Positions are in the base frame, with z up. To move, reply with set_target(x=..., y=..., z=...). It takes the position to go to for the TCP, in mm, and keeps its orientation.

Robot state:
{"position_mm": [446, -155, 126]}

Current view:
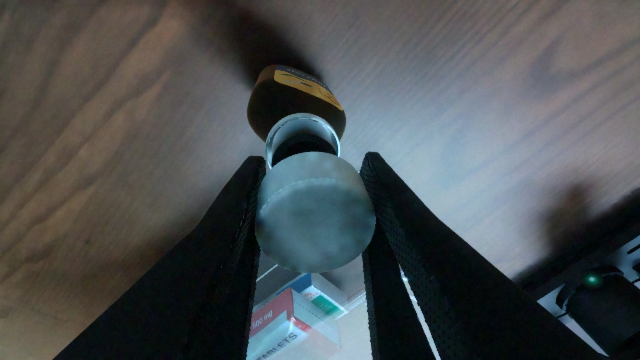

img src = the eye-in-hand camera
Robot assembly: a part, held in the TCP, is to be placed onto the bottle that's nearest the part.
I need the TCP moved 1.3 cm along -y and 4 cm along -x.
set_target(x=406, y=-168, z=126)

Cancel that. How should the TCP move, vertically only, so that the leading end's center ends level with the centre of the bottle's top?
set_target(x=446, y=-155, z=99)
